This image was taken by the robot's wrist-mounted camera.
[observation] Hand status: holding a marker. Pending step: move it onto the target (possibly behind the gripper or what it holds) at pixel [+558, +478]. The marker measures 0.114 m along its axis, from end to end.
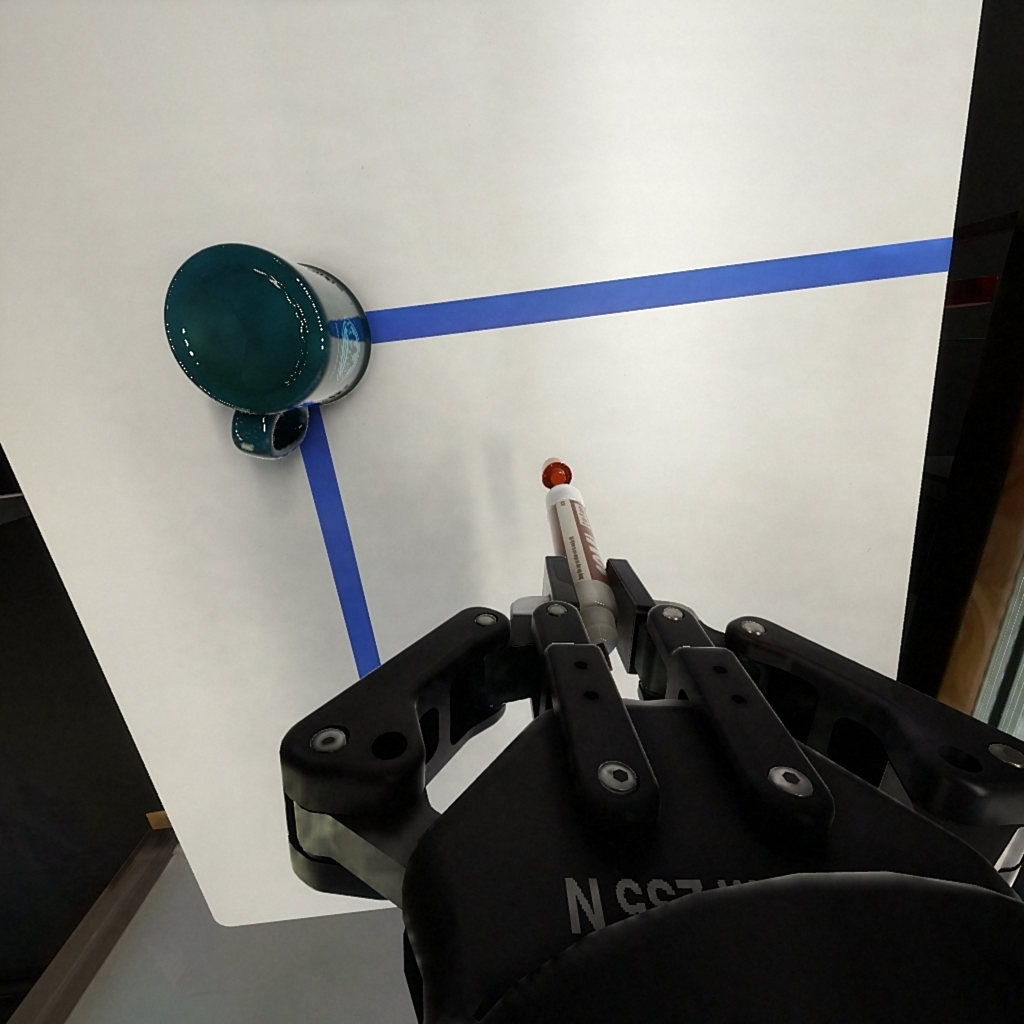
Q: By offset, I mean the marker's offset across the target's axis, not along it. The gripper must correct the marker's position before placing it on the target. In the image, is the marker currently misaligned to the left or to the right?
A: To the left
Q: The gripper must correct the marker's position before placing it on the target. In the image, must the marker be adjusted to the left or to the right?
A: To the right
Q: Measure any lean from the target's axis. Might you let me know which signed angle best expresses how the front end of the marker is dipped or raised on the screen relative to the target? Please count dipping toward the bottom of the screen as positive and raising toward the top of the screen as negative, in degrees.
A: -8°
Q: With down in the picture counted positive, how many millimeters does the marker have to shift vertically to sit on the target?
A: 3.8 mm
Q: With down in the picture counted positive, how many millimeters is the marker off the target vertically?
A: -3.8 mm
